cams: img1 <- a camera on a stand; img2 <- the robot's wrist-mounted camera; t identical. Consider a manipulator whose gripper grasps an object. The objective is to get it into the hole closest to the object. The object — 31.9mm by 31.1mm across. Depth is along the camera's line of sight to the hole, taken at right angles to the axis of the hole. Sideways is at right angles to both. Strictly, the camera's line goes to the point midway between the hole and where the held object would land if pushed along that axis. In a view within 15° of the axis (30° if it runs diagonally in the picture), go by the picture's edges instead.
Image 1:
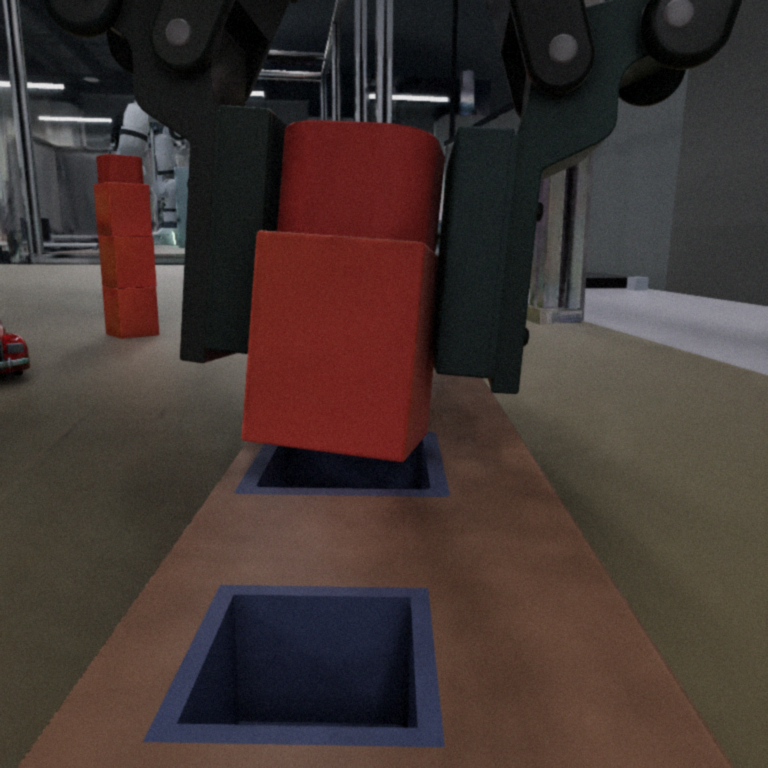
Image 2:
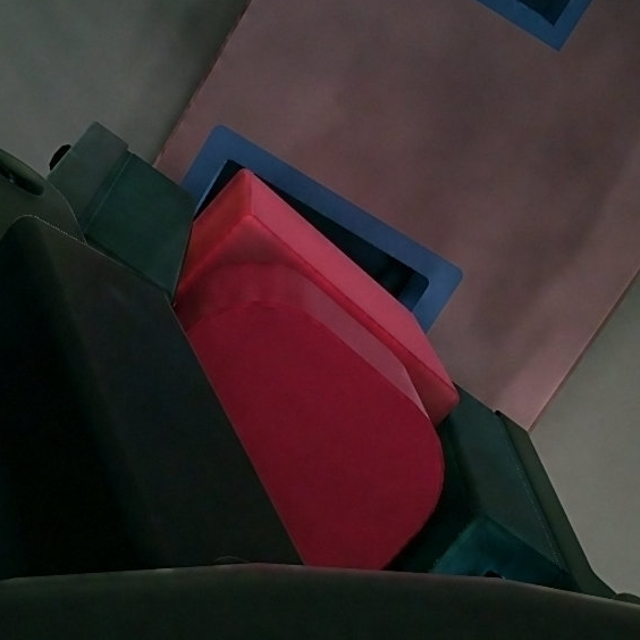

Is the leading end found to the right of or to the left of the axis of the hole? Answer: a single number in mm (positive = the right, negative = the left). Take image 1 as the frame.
-1.3
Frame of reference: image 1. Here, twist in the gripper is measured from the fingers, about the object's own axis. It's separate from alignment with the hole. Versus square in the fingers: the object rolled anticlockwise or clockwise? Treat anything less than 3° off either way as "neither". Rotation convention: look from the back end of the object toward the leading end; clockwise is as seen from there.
Clockwise
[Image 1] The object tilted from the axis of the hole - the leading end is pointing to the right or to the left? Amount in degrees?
5° left
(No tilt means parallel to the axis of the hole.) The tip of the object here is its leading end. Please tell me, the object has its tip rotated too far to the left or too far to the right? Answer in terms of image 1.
Too far to the left.
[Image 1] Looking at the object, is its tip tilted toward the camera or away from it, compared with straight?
toward
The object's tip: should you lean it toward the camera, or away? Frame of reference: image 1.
away
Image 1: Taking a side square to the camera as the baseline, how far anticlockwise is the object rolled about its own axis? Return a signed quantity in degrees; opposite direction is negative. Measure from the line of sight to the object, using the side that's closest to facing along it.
-14
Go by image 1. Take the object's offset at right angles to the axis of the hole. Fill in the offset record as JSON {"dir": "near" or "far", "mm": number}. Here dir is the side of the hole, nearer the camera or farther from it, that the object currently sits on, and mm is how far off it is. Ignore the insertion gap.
{"dir": "near", "mm": 0.9}
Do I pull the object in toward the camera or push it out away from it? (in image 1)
Push it out away from the camera, 0.9 mm.
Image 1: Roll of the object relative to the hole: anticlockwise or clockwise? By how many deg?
11° clockwise
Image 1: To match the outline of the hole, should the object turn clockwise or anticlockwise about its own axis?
Anticlockwise
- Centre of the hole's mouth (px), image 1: [348, 458]
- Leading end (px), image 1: [342, 437]
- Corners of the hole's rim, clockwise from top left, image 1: [284, 434], [422, 436], [430, 489], [255, 487]
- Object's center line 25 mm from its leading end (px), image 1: [353, 315]
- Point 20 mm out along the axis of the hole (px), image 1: [348, 364]
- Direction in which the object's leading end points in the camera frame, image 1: [-0.09, 0.99, 0.10]
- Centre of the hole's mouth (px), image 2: [267, 319]
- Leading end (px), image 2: [252, 331]
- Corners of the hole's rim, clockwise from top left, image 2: [226, 156], [431, 280], [307, 472], [108, 356]
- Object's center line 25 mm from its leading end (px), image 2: [256, 381]
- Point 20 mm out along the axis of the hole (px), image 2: [251, 365]
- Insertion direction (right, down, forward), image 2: [0.06, -0.26, 0.96]
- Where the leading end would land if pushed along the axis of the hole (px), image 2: [256, 320]
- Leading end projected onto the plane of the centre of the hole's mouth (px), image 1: [342, 460]
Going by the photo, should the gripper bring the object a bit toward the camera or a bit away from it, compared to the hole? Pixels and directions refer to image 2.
A bit toward the camera, 0.7 mm.
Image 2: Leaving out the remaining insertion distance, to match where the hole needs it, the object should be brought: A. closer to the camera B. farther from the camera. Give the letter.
A
